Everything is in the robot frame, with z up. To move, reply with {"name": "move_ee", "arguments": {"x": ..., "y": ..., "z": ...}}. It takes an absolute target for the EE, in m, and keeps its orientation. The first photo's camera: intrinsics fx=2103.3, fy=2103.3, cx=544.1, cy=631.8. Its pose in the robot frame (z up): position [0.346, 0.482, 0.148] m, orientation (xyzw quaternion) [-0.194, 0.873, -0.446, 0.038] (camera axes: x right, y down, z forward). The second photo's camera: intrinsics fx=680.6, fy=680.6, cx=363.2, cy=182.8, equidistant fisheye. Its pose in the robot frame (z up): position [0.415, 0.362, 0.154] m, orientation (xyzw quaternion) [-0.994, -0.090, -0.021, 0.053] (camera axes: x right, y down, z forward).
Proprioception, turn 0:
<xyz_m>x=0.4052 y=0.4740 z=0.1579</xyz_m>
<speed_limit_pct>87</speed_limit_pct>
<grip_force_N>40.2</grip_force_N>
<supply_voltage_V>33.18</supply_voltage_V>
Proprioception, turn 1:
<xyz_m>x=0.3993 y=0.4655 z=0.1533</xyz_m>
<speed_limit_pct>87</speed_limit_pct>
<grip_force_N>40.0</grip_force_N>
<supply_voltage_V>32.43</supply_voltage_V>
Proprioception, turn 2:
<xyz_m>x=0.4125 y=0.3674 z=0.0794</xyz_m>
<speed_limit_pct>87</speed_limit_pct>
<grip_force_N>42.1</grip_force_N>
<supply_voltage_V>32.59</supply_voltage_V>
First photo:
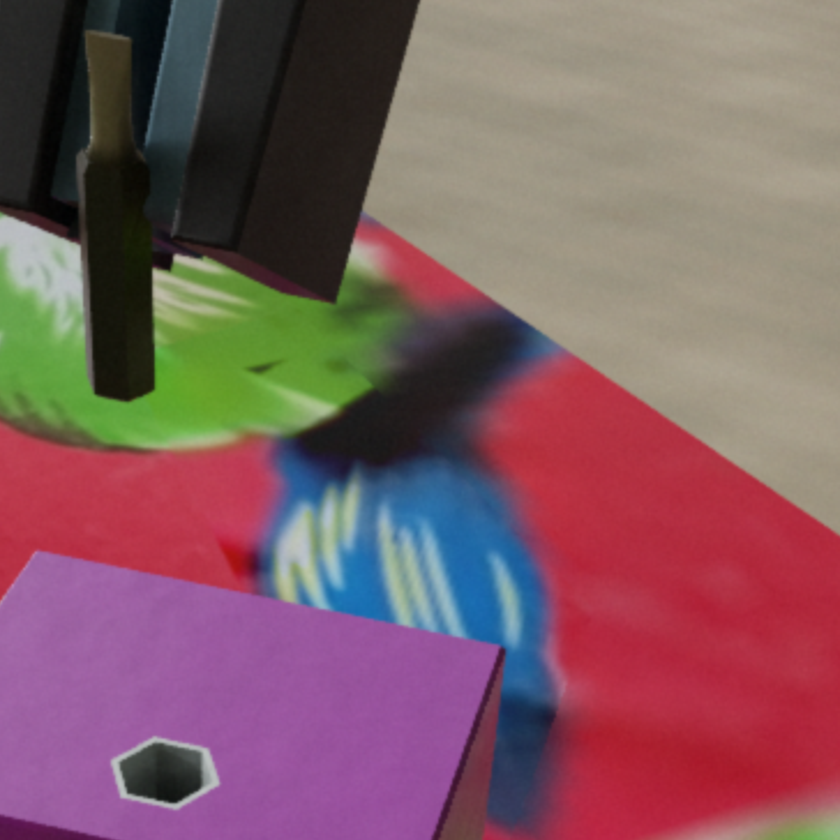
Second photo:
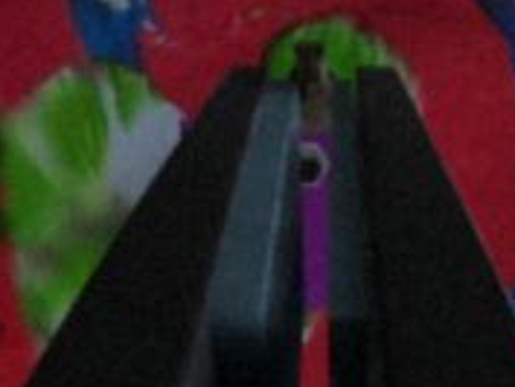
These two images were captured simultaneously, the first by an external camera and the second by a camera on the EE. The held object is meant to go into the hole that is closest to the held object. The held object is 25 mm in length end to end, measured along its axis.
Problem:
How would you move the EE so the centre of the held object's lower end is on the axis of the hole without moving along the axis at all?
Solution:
{"name": "move_ee", "arguments": {"x": 0.4100, "y": 0.3660, "z": 0.0794}}

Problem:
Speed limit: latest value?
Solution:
87%

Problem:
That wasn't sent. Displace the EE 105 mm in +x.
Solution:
{"name": "move_ee", "arguments": {"x": 0.5175, "y": 0.3674, "z": 0.0794}}
